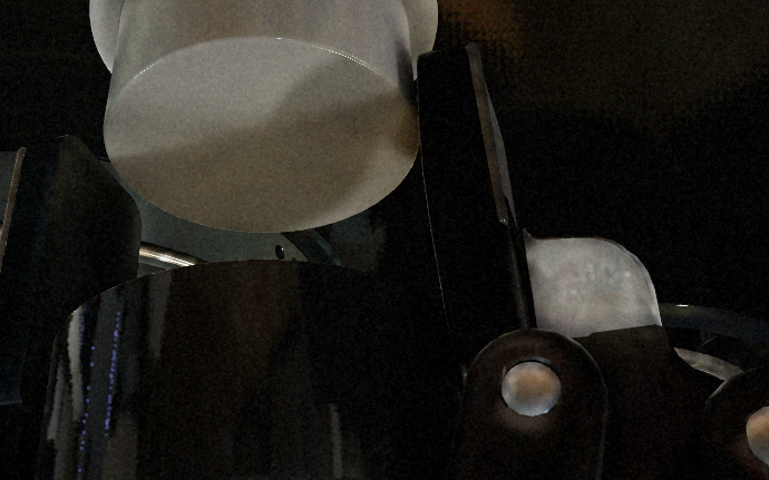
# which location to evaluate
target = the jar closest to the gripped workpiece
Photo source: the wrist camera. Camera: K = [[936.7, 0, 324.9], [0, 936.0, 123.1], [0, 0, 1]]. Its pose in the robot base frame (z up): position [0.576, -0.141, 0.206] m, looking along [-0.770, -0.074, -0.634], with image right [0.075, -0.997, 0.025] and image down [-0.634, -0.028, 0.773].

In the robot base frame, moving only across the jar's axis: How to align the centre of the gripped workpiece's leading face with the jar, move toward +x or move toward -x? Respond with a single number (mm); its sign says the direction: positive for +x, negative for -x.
6.7

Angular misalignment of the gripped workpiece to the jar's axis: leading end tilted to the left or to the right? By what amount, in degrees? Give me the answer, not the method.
Left, 1 degree

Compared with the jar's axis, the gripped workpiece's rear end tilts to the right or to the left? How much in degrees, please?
Right, 1 degree

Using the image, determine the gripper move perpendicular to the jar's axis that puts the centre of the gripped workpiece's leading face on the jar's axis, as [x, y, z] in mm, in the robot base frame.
[6.7, 0.2, 0.0]

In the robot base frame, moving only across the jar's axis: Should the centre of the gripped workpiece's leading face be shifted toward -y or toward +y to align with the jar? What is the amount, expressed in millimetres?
+y, 0.2 mm

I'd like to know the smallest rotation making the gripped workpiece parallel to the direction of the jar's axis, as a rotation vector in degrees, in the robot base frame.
[-1, 1, 0]

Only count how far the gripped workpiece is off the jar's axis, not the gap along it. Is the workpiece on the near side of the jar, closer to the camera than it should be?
No

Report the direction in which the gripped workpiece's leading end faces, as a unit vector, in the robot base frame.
[0.01, 0.02, -1.00]
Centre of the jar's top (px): (262, 148)
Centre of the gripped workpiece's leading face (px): (259, 360)
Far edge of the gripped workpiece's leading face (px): (257, 434)
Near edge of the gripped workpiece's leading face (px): (261, 257)
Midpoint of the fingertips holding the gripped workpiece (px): (262, 127)
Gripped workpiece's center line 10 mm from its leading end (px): (259, 449)
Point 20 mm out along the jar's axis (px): (259, 292)
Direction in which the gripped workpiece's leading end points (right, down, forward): [-0.04, -0.78, 0.62]
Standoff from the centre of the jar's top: 24.8 mm
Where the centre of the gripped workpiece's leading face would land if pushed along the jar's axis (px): (262, 180)
